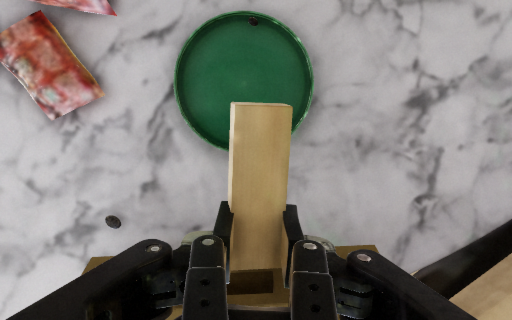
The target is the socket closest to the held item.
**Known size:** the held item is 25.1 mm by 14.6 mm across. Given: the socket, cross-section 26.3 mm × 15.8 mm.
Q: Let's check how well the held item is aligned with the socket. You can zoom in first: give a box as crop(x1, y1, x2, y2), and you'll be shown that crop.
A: crop(130, 20, 410, 300)
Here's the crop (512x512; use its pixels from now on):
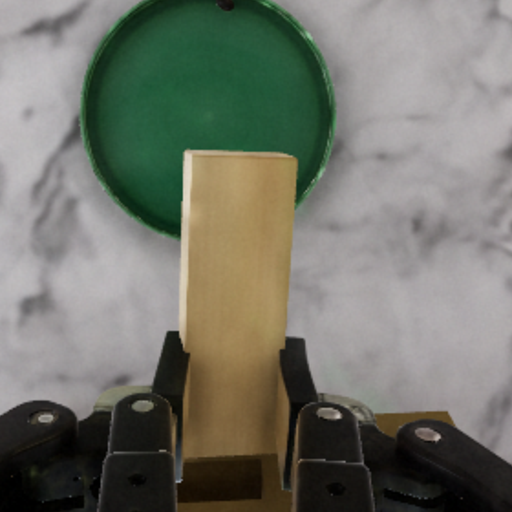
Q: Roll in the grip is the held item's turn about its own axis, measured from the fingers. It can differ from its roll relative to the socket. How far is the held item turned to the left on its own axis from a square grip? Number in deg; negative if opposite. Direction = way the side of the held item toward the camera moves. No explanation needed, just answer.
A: -11
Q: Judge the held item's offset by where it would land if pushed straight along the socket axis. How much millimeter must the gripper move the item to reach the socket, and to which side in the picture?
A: 3.5 mm to the left
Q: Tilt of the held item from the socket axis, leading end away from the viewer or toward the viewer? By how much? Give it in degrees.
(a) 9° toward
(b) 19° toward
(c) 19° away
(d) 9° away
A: a
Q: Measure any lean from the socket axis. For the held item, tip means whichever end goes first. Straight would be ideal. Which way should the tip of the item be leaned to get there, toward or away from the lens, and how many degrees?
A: Away from the lens, 9°
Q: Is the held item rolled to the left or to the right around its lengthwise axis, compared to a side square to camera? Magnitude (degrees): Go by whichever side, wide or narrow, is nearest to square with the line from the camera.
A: Right, 12°
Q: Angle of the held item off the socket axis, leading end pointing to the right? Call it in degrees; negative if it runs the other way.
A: -5
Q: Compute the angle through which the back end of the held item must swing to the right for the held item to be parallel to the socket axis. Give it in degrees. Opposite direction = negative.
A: -5
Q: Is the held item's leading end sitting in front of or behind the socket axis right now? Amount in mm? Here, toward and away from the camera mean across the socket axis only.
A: Behind, 2.4 mm
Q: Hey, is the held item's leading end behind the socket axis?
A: Yes
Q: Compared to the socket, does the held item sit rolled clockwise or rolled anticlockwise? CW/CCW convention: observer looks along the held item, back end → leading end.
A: Anticlockwise
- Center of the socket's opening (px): [213, 480]
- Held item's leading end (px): [225, 442]
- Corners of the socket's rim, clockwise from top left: [165, 463], [261, 459], [265, 499], [162, 503]
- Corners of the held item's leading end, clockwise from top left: [174, 431], [265, 428], [278, 454], [181, 459]
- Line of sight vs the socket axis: 50°
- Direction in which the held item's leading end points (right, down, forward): [-0.05, 0.97, 0.22]
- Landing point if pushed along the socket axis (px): [226, 473]
